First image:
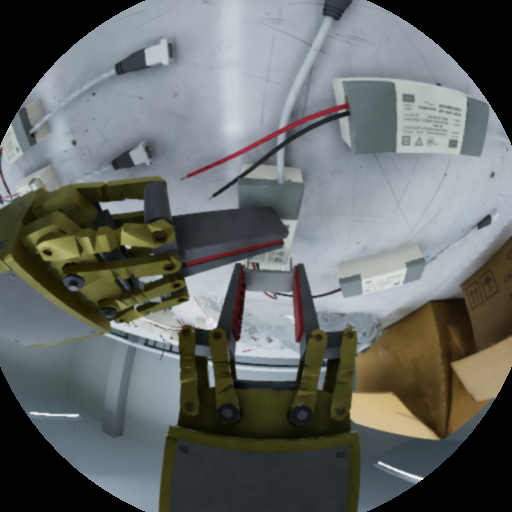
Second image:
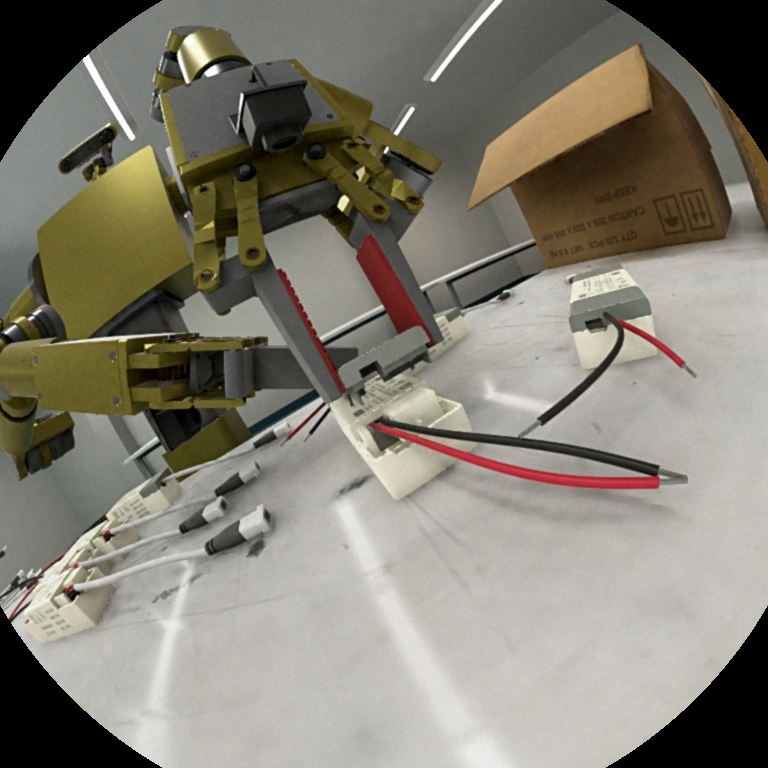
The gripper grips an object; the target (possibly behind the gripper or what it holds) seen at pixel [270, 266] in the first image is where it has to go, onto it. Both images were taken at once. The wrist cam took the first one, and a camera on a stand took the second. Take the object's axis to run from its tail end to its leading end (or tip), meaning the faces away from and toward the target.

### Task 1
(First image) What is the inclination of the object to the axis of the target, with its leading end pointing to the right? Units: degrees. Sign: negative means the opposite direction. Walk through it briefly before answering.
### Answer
Leading end at (269, 266)
10 mm back along its center line: (269, 275)
If it were straight, that would be at (269, 276)
The difference has a component of 0.1 px to the right
At about 1.22 px/mm, that's 0.1 / 1.22 = 0.1 mm
Its tail end leans asin(0.1 / 10) = 1° that way, so its leading end points to the left
So: -1

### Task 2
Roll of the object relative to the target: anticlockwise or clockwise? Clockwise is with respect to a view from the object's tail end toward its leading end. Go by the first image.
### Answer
Anticlockwise

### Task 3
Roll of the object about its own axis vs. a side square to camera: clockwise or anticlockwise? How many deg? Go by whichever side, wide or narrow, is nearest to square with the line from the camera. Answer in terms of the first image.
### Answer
Anticlockwise, 1°

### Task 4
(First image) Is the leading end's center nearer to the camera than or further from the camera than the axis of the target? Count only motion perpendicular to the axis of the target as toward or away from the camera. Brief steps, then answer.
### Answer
The first image: leading end at (269, 266), target at (270, 266)
The second image: leading end at (391, 386), target at (407, 400)
Let g be the gap along the axis, d the offset away from the first image's camera, and s the offset to the right in the first image
s ≈ -0.7 mm
In the first image it looks 0.3 mm out along the axis: 0.84 g + 0.55 d = 0.3
In the second image it looks 8.7 mm out along the axis: 0.94 g - 0.31 d + 0.11 s = 8.7
Solving: g = 6.3 mm, d = -9.1 mm
So: Nearer

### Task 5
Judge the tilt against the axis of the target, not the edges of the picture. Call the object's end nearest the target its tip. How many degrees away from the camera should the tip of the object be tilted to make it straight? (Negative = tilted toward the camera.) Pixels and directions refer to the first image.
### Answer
-10°
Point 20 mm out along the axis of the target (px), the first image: (269, 285)
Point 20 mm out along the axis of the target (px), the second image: (386, 357)
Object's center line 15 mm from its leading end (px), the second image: (373, 355)
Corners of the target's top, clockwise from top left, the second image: (382, 410), (421, 386), (434, 390), (392, 416)
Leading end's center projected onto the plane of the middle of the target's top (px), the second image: (397, 398)
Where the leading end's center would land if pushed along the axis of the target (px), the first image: (269, 260)

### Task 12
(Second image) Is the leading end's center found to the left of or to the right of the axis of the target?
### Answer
Left

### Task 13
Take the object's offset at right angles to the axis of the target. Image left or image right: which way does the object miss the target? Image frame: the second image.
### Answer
Image left
